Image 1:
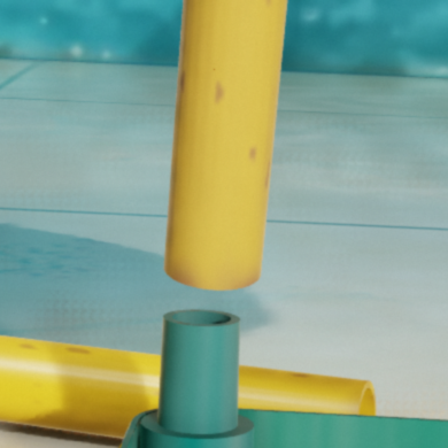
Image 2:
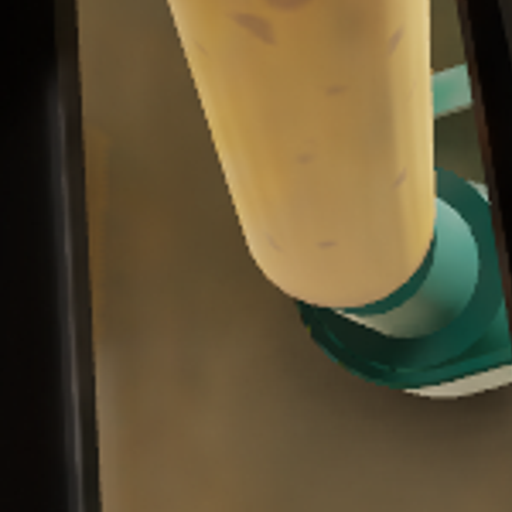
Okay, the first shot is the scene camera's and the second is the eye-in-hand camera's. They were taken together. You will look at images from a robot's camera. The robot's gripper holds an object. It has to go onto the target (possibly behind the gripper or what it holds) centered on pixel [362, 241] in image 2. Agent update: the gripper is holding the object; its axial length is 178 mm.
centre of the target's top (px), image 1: [201, 317]
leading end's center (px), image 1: [212, 270]
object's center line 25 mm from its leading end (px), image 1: [222, 152]
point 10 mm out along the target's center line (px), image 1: [203, 269]
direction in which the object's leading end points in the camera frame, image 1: [-0.09, 0.90, 0.43]
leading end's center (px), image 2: [338, 212]
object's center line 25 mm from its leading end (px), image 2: [327, 148]
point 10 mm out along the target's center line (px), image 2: [340, 230]
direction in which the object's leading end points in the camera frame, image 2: [0.14, 0.37, 0.92]
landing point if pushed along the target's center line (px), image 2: [360, 224]
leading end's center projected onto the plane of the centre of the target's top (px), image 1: [210, 318]
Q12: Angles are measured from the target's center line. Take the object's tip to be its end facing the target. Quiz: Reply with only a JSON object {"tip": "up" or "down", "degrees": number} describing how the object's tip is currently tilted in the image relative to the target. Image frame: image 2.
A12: {"tip": "down", "degrees": 6}
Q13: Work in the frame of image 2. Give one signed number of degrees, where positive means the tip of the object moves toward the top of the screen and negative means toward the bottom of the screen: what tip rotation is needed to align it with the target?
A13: 6
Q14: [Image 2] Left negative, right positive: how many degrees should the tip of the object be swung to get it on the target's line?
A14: 11°
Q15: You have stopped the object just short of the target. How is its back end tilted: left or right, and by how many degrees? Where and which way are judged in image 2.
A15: Right, 11°
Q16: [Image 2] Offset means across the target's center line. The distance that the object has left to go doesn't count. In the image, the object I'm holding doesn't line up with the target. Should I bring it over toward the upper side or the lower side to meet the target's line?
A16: lower
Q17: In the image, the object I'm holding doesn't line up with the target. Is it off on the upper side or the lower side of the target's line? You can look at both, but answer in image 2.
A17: upper
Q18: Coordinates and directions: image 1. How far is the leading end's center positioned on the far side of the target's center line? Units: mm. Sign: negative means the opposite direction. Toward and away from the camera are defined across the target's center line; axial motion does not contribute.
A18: -0.4
